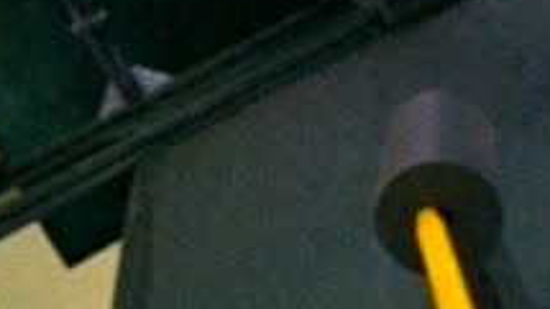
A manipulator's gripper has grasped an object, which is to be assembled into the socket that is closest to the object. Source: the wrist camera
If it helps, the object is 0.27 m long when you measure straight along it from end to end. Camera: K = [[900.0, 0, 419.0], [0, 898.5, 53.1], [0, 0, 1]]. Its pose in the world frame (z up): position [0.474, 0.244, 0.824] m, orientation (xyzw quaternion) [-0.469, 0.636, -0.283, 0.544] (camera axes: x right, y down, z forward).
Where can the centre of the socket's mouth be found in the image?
(438, 220)
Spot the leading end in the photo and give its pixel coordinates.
(424, 211)
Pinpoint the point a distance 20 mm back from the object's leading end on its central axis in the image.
(438, 253)
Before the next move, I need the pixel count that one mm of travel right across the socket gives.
4.1
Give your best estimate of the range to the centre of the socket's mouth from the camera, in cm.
22.3 cm
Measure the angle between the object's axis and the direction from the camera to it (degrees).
29
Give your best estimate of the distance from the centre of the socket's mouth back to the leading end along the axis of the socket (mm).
1.1
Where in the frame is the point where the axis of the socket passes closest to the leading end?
(438, 222)
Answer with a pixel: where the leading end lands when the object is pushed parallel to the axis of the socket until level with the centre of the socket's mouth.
(425, 209)
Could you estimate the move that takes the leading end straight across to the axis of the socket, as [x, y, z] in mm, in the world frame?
[0.0, -1.6, -4.1]
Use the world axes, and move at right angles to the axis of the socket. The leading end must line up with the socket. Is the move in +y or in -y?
-y
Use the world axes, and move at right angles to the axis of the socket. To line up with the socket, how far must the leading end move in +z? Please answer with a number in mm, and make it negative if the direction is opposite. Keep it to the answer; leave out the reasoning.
-4.1
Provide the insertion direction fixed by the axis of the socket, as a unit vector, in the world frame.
[1.00, 0.00, 0.00]
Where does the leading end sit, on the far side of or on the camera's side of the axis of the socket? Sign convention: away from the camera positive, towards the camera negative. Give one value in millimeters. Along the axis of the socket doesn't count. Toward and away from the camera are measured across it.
-2.9
